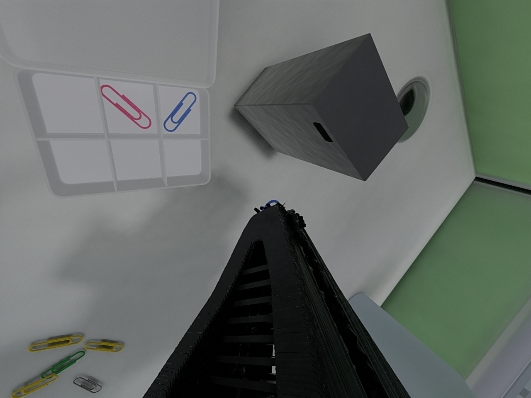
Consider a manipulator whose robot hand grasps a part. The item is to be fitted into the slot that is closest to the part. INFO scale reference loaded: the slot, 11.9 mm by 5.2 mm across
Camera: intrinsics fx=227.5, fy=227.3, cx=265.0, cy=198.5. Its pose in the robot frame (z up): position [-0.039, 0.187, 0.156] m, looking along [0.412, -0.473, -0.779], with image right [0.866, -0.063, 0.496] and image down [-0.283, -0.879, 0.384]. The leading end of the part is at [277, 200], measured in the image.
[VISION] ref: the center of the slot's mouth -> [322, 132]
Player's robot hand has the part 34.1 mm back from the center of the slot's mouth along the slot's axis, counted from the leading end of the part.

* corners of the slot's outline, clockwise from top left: [311, 121], [319, 122], [333, 142], [325, 141]
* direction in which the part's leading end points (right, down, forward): [0.57, -0.82, -0.05]
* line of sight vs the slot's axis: 68 deg
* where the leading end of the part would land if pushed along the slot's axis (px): [329, 137]

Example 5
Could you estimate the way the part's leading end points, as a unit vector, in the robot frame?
[0.71, 0.70, 0.01]

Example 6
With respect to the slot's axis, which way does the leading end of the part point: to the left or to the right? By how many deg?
left, 4 deg

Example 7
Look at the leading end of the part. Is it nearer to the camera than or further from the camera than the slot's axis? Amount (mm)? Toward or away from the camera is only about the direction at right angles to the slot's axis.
further, 0.1 mm

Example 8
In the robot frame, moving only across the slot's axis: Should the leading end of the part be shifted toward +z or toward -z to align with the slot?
-z

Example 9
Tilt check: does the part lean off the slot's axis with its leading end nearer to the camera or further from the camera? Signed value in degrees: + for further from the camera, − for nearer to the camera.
-4
